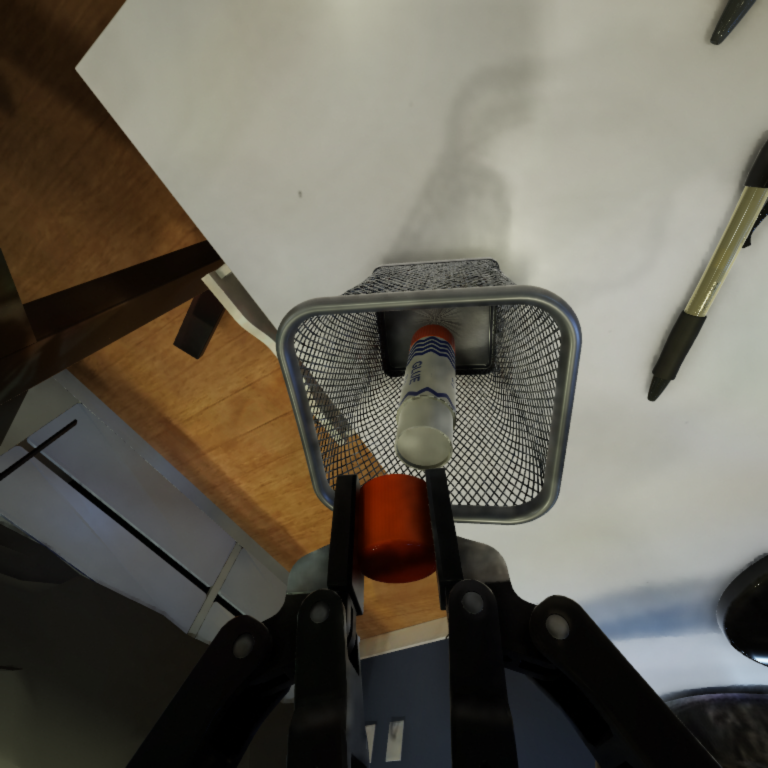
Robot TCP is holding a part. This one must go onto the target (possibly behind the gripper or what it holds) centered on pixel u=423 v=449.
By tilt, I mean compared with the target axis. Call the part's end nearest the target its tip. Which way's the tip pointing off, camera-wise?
Toward the camera.
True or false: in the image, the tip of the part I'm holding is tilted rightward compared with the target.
False
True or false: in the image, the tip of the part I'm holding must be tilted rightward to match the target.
True
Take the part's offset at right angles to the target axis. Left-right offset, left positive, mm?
8.0 mm
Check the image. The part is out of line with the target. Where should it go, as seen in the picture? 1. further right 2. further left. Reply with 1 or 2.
1
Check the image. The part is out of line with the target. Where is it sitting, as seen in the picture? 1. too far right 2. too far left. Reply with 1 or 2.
2
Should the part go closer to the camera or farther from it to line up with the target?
Closer
